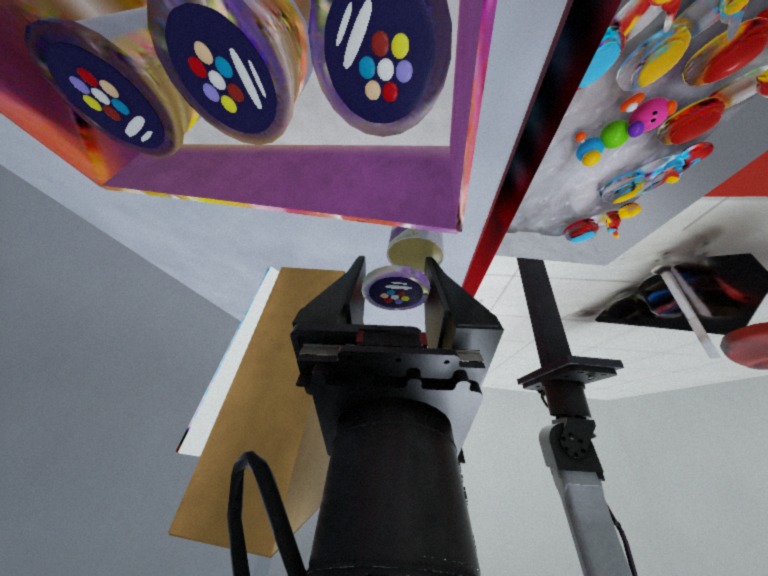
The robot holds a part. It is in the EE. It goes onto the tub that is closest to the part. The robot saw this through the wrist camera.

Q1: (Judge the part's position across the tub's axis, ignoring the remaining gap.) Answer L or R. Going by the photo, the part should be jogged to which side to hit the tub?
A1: R

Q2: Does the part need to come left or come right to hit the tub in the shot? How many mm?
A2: Right, 11.9 mm

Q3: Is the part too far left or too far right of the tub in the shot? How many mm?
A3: Left, 11.9 mm

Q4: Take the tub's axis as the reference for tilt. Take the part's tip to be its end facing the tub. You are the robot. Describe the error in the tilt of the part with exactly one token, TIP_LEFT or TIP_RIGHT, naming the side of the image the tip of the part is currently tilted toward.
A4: TIP_LEFT

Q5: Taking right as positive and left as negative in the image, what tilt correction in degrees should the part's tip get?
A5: 4°

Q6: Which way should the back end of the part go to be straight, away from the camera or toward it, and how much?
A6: Away from the camera, 4 degrees.

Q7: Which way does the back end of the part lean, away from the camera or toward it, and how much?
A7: Toward the camera, 4 degrees.
